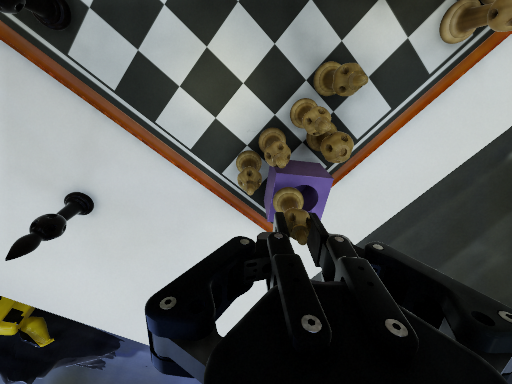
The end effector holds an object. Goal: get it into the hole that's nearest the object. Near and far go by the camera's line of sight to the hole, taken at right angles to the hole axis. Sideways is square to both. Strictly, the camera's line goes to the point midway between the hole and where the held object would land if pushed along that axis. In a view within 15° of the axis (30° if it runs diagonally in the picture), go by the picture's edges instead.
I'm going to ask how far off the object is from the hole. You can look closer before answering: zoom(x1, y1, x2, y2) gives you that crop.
zoom(230, 150, 350, 270)
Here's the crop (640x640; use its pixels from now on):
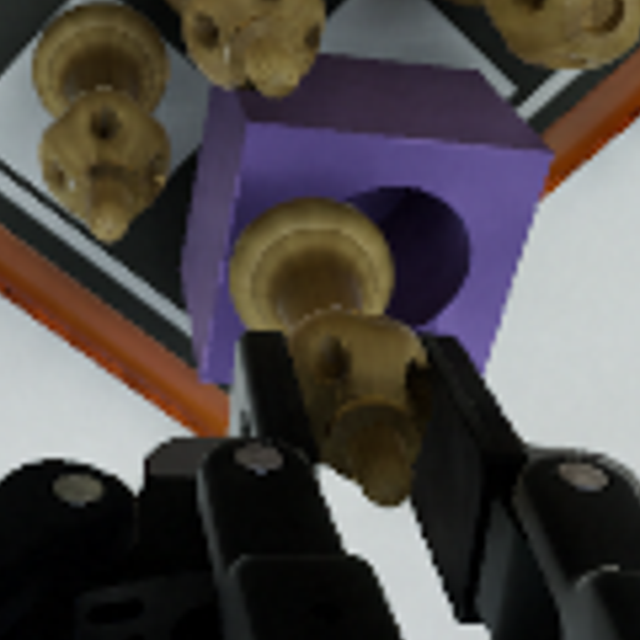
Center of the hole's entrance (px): (385, 264)
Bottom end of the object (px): (307, 269)
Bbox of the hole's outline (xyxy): [300, 186, 471, 337]
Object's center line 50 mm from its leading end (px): (361, 414)
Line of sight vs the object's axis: 23°
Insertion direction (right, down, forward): [-0.05, -0.46, 0.89]
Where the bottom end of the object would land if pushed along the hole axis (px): (302, 254)
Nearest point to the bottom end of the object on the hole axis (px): (393, 280)
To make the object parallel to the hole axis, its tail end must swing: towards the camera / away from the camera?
Away
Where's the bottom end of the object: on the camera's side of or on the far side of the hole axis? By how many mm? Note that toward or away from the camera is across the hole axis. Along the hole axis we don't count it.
Camera's side, 8.4 mm
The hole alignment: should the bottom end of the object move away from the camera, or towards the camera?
Away
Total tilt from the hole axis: 8°
